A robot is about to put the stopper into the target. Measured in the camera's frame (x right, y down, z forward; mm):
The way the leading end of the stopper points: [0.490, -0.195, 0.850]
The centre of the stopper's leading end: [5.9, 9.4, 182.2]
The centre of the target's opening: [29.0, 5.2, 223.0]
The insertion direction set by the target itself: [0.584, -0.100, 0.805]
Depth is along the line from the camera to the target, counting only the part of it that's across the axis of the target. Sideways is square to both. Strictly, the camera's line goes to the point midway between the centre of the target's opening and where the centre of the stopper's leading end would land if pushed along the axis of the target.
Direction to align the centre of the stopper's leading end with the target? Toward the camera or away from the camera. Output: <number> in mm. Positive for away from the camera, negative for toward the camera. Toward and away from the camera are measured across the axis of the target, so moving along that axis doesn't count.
+5
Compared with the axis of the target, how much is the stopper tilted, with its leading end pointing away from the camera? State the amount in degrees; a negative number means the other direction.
+4
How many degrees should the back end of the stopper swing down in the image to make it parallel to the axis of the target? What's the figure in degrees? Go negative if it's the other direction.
-7
